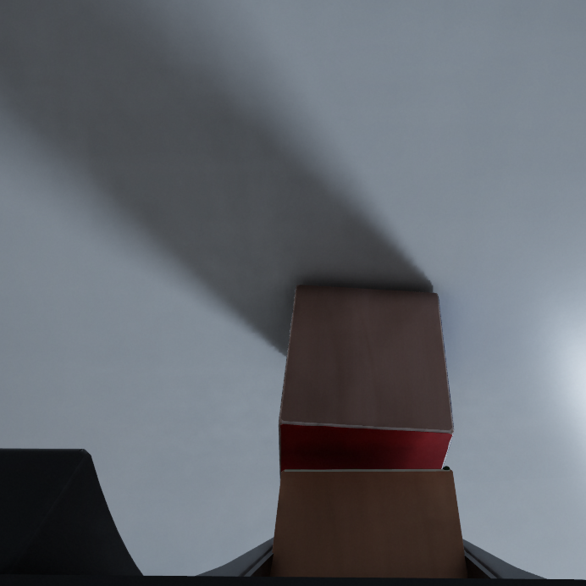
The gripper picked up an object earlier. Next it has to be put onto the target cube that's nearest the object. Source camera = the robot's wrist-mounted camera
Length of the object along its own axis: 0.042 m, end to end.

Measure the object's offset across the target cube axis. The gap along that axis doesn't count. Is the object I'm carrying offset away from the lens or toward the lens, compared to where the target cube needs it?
It's offset away from the lens.

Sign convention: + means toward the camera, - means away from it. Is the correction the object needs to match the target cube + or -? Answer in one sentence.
The correction is +.

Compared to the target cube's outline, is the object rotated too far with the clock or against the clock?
against

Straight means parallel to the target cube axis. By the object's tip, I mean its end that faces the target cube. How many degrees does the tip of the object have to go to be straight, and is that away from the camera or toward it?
8°, toward the camera

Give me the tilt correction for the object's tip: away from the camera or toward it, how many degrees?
Toward the camera, 8°

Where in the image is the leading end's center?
[367, 514]

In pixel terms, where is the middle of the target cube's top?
[360, 470]

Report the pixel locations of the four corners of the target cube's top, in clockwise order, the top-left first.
[277, 422], [455, 432], [430, 511], [279, 503]

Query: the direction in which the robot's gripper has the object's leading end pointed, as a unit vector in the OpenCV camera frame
[0.01, -0.50, 0.87]

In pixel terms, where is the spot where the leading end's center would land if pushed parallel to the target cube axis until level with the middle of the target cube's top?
[367, 481]
